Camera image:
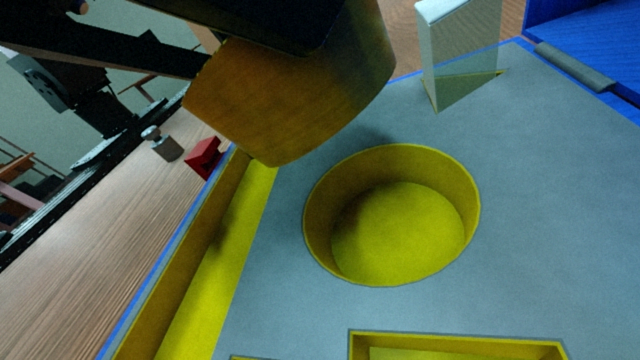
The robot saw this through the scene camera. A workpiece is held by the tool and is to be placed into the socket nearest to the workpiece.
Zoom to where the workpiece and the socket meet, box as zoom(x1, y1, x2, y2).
zoom(270, 0, 630, 360)
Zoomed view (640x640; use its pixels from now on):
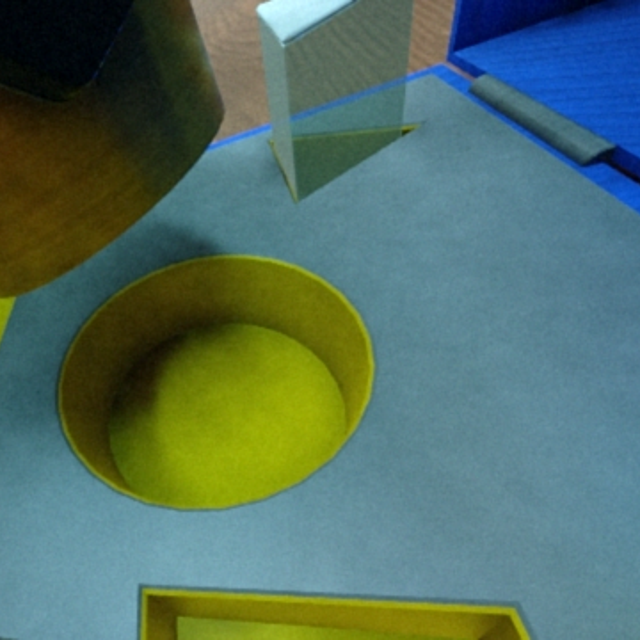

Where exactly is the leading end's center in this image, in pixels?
(94, 199)

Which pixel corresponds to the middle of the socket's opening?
(190, 352)

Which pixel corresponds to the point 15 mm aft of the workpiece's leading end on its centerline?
(39, 126)

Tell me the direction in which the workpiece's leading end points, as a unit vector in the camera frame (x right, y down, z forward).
[0.61, 0.67, 0.43]

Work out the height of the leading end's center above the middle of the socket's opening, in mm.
30.9 mm

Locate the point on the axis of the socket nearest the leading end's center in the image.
(140, 225)

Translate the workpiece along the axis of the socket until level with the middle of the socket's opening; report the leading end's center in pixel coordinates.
(147, 314)

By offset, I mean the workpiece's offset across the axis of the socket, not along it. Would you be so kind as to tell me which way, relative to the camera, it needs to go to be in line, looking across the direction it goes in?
Toward the camera

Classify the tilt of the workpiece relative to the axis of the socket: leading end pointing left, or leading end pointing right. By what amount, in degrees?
right, 13°

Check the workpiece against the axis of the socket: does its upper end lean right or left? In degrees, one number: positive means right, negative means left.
-13

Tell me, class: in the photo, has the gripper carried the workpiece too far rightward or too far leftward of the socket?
It has carried it too far leftward.

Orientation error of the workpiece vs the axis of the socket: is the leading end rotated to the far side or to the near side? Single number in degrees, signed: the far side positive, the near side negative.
-11

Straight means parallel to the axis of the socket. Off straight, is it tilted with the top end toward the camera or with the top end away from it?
Top away
